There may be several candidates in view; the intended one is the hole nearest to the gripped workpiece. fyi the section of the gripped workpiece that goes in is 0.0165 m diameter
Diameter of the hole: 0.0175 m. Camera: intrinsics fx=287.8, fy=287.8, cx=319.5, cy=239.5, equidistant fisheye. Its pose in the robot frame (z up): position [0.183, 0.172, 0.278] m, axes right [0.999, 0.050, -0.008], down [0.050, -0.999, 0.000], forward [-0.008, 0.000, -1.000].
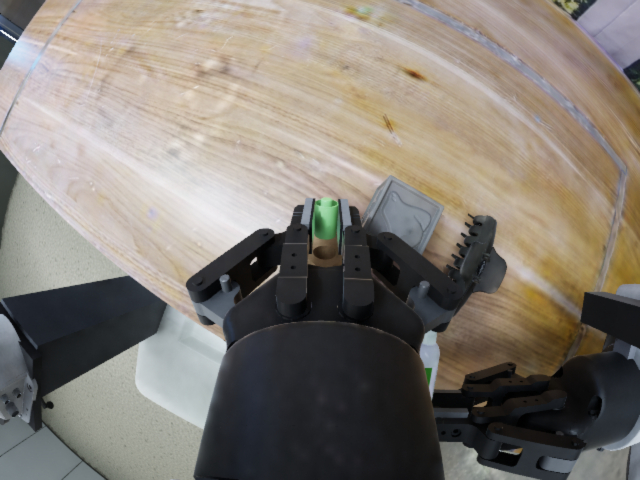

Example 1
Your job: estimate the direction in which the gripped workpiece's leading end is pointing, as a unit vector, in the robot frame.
[0.01, -0.89, -0.46]
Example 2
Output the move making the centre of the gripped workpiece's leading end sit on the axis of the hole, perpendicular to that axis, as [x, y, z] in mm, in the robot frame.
[0.2, 0.9, -1.3]
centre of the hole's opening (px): (324, 252)
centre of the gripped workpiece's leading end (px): (325, 234)
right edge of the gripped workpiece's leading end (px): (336, 235)
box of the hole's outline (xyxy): [313, 245, 336, 259]
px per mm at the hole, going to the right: 1.3
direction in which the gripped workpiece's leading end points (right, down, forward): [-0.03, 0.89, 0.46]
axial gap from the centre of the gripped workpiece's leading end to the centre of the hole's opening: 16.8 mm
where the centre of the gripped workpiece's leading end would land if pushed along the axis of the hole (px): (324, 253)
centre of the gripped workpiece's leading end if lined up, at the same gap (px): (325, 233)
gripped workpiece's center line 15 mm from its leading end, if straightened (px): (326, 216)
